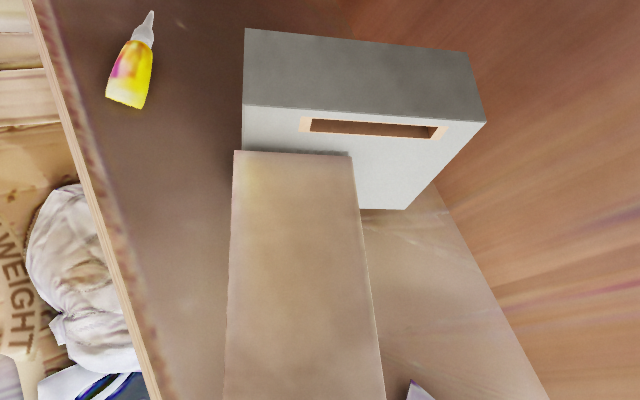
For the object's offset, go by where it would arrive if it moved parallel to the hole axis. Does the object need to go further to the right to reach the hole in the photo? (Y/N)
Y
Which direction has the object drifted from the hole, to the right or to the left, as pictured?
It has drifted to the left.
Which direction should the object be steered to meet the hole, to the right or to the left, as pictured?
It should be steered to the right.
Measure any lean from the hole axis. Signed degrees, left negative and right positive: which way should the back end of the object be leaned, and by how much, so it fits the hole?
-2°
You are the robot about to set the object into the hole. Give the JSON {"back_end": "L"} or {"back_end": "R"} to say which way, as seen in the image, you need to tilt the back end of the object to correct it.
{"back_end": "L"}
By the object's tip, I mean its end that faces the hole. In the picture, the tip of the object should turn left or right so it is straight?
right
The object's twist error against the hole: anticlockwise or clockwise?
The twist error is clockwise.
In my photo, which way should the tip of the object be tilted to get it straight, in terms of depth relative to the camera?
Toward the camera
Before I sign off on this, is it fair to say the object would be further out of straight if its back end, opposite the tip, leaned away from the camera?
No
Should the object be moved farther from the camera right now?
No
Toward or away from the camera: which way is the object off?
Away from the camera
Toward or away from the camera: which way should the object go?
Toward the camera
